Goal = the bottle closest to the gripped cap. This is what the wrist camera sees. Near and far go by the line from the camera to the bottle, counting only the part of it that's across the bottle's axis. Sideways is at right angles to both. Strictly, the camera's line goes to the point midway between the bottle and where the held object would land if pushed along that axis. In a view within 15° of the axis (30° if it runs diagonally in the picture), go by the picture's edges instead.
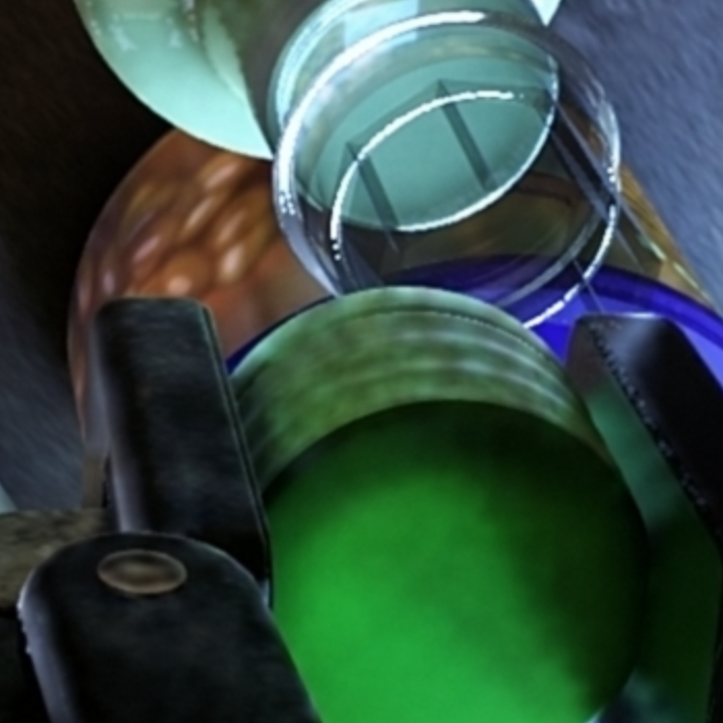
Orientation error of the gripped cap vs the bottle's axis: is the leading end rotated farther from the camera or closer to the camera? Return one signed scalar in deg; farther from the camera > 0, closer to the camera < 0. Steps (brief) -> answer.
Leading end at [395, 472]
10 mm back along its center line: [419, 543]
If it were straight, that would be at [431, 569]
The difference has a component of 26.2 px closer to the camera
At about 13.01 px/mm, that's 26.2 / 13.01 = 2.0 mm
Its rear end leans asin(2.0 / 10) = 12° that way, so its leading end points farther from the camera
Final answer: 12
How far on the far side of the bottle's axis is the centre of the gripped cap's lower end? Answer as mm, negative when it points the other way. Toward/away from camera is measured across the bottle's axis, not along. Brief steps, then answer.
Leading end at [395, 472], bottle at [513, 303]
Gap along the axis ≈ 8.3 mm
Pushed straight on, it lands at [367, 398]
Its miss has a component of 31.4 px farther from the camera
Scale that way ≈ 12.25 px/mm
Offset = 31.4 / 12.25 = 2.6 mm
Final answer: 2.6
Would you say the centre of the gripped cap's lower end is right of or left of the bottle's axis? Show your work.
Leading end at [395, 472], bottle at [513, 303]
Gap along the axis ≈ 8.3 mm
Pushed straight on, it lands at [367, 398]
Its miss has a component of 171.8 px left
Scale that way ≈ 14.94 px/mm
Offset = 171.8 / 14.94 = 11.5 mm
Final answer: Left
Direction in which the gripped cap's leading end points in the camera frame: [-0.05, -0.25, 0.97]
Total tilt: 12 deg
